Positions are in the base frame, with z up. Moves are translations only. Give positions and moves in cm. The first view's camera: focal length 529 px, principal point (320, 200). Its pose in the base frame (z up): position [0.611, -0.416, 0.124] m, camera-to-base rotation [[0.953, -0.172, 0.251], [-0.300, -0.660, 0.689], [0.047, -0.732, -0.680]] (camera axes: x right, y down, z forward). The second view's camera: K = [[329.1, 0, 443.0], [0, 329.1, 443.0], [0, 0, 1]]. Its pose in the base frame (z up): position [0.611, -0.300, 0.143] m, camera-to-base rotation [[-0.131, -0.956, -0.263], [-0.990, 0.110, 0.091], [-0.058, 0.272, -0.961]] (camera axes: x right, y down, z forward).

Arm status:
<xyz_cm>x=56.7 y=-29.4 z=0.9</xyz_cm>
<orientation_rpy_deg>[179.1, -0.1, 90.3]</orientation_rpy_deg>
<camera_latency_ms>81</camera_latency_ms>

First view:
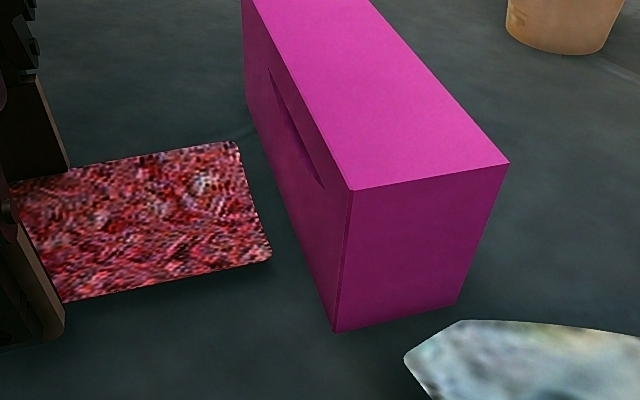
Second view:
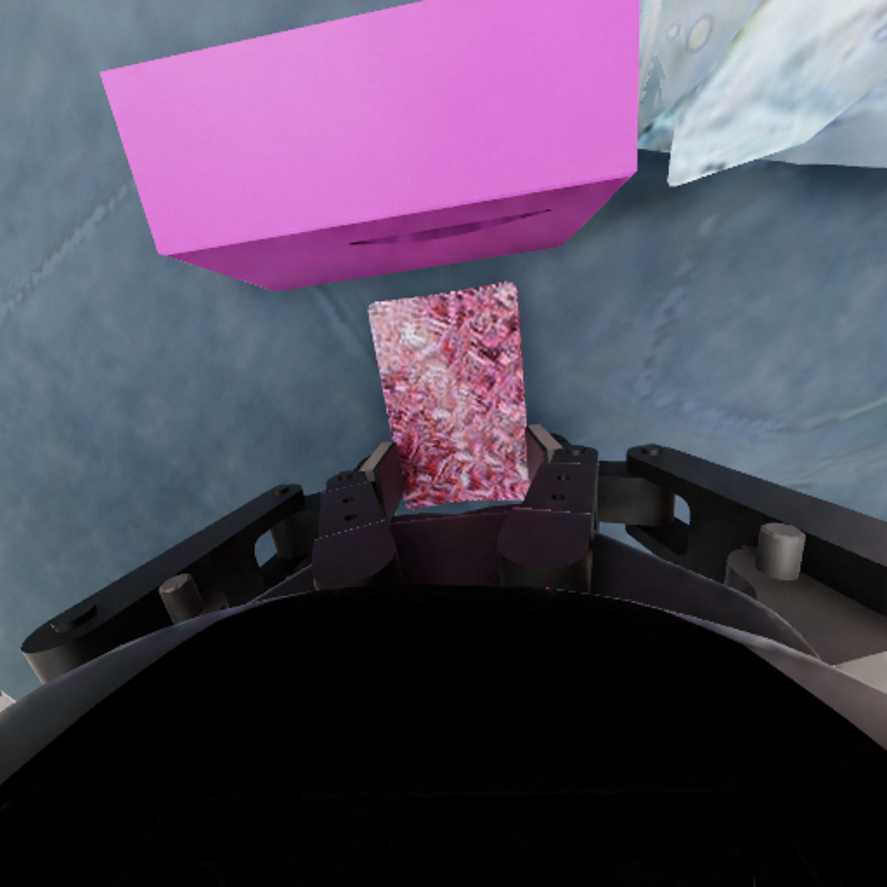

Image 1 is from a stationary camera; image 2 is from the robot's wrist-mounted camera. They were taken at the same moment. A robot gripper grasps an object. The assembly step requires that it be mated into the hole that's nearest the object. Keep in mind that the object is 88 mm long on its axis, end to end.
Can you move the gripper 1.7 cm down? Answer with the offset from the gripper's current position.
x=0.0 y=0.0 z=-1.7
